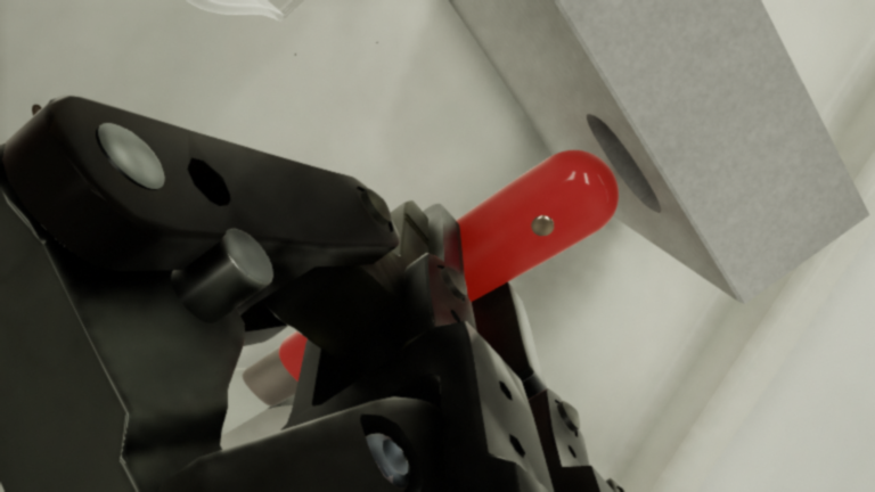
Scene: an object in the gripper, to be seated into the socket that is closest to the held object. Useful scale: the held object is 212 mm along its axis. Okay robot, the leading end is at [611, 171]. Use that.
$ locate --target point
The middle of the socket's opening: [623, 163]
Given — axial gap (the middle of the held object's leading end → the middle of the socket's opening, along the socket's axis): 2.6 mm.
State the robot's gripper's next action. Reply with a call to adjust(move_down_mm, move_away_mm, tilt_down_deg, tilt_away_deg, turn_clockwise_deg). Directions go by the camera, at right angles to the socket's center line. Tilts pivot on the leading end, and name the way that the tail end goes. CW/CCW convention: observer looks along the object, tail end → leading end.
adjust(0.2, -0.4, 5, -16, 0)
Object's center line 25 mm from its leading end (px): [508, 234]
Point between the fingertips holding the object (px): [439, 278]
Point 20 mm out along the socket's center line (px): [541, 223]
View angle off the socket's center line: 78°
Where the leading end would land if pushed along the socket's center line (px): [622, 163]
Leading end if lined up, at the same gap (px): [612, 171]
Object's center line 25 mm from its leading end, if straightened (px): [510, 245]
